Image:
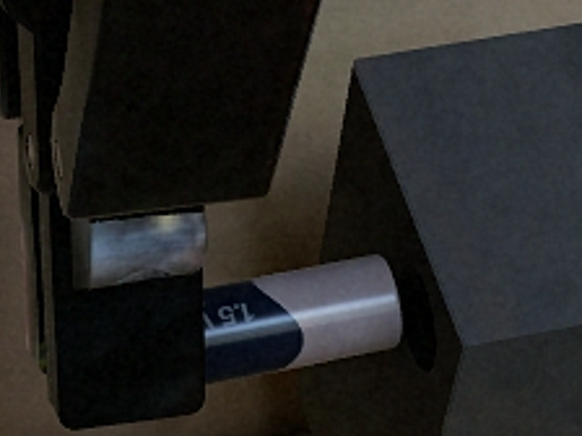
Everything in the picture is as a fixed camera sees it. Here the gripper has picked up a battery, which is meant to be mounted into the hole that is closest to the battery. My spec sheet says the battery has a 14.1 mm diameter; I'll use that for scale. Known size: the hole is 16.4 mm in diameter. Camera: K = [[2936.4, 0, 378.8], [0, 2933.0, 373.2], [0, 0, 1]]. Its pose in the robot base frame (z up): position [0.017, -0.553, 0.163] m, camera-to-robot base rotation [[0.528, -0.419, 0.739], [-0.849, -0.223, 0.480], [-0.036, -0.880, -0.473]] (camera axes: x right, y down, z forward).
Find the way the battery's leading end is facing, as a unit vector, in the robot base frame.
[0.77, -0.64, 0.02]
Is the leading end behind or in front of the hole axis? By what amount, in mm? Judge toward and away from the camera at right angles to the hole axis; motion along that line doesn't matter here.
Behind, 1.2 mm
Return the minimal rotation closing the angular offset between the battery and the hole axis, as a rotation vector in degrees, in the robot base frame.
[1, 1, 0]
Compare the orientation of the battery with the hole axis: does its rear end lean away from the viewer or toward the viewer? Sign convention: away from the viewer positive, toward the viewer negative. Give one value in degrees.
+1
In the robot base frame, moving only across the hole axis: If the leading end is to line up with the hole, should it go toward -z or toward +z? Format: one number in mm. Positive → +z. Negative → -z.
-2.4
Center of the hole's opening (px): (417, 318)
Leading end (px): (395, 298)
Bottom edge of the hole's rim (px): (427, 372)
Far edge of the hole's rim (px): (402, 320)
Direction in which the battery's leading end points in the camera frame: [0.95, -0.20, 0.25]
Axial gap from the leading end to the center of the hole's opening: 2.5 mm
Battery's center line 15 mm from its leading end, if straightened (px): (298, 316)
